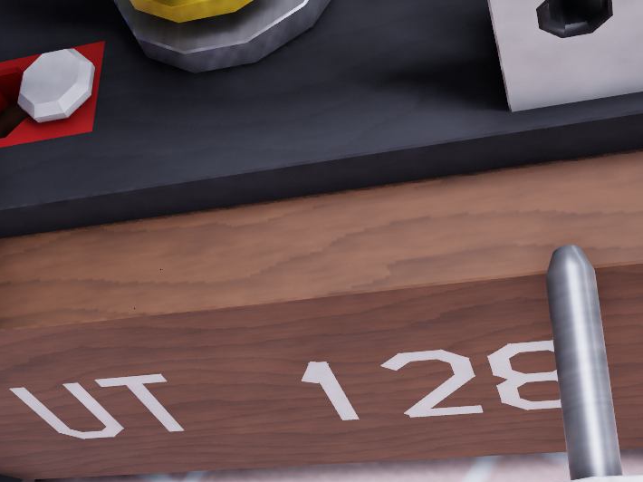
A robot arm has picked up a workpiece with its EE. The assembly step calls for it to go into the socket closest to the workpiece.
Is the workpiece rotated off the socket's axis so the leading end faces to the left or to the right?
left
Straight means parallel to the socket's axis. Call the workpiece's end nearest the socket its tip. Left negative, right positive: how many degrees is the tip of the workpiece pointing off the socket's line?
-5°
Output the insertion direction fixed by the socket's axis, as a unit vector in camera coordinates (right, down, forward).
[0.10, -0.92, 0.38]
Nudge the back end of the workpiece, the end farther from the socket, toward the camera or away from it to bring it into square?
Toward the camera
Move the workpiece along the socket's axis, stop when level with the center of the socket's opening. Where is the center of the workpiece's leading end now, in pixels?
(558, 31)
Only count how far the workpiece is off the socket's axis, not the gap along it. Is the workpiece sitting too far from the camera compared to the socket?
Yes
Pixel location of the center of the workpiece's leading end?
(566, 248)
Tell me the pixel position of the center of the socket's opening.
(574, 11)
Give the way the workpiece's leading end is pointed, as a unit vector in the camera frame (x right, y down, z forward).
[-0.03, -0.97, 0.25]
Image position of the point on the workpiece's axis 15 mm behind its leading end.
(584, 383)
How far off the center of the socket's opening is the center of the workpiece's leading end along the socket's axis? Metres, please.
0.0292 m
